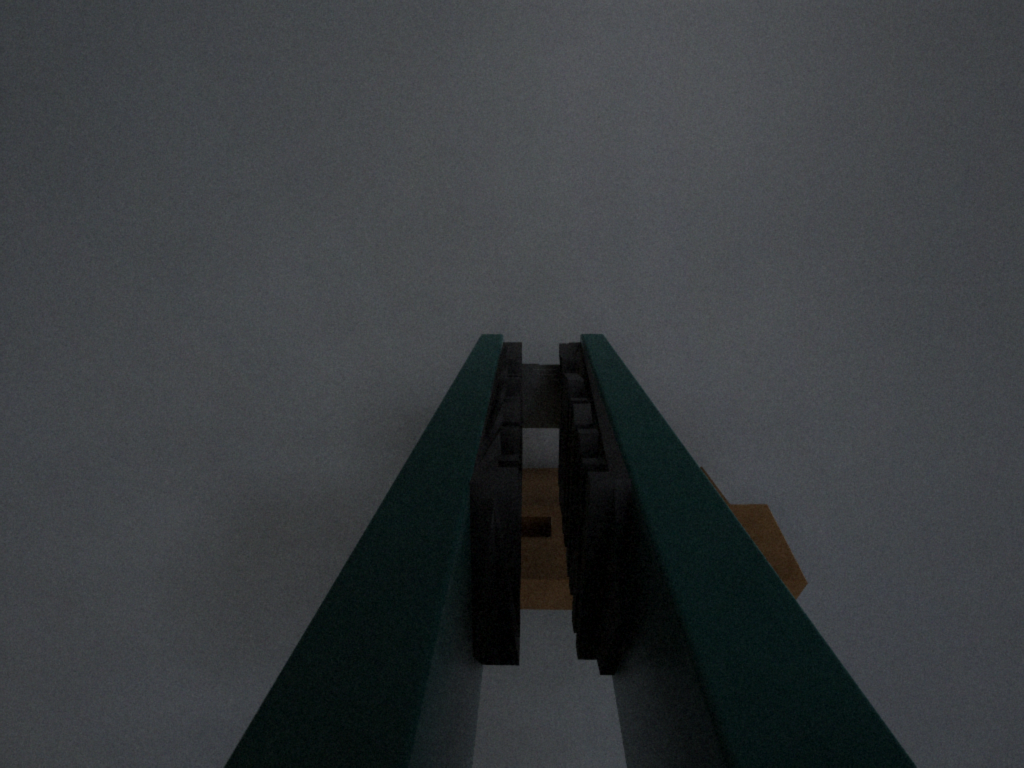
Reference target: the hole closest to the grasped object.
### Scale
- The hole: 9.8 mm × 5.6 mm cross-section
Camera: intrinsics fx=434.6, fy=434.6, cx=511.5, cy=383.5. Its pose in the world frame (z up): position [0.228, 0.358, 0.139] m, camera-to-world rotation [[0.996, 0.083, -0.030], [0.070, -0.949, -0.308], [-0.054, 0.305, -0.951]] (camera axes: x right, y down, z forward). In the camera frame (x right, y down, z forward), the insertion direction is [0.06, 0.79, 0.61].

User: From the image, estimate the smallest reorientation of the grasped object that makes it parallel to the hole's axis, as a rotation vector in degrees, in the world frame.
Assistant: [13, 1, 2]

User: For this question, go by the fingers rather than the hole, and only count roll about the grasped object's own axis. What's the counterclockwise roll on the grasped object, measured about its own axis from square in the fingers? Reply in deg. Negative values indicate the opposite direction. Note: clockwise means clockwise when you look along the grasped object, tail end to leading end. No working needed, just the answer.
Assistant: 0

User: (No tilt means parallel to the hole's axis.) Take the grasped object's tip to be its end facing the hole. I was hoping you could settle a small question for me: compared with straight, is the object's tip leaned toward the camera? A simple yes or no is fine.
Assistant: Yes

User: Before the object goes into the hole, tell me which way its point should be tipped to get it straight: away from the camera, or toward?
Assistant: Away

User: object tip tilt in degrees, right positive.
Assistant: -2

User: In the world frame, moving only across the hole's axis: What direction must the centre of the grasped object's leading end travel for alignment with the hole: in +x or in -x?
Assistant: -x

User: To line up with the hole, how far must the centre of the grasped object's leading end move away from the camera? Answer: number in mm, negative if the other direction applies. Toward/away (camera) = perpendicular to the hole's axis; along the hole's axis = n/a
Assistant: -2.1

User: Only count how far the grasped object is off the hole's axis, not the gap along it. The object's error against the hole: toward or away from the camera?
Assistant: Away

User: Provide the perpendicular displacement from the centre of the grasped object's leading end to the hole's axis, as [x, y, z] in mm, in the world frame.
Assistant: [-2.3, -1.0, 2.0]

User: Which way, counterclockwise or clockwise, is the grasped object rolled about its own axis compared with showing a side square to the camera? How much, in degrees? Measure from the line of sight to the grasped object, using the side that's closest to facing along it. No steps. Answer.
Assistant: Counterclockwise, 1°
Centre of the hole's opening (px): [531, 526]
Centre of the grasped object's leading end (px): [538, 422]
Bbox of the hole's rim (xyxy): [510, 516, 551, 536]
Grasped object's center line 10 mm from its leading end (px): [539, 376]
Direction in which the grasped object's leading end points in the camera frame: [0.02, 0.91, 0.42]
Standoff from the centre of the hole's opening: 32.7 mm
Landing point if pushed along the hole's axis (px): [540, 519]
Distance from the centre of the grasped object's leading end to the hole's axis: 3.2 mm
